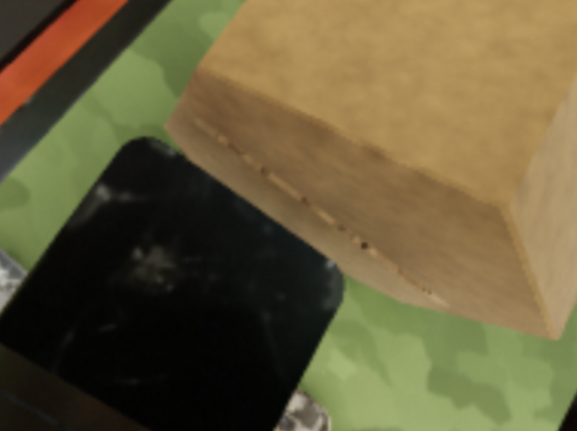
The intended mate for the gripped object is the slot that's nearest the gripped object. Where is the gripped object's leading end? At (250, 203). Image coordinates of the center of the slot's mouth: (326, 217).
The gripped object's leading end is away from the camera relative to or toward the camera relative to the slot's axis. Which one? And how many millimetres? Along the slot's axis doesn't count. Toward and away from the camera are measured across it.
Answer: Hard to tell from this view: probably between 11.0 mm toward and 1.0 mm away. I'd look again from closer, or from another side.
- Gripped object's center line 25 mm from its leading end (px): (201, 282)
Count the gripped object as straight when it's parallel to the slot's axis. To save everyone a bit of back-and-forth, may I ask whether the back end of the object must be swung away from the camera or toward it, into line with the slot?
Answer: Away
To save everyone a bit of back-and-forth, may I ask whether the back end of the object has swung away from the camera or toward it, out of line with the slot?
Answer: Toward
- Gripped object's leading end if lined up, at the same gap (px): (311, 243)
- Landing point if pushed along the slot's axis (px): (266, 178)
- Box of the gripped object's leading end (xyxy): [150, 132, 343, 268]
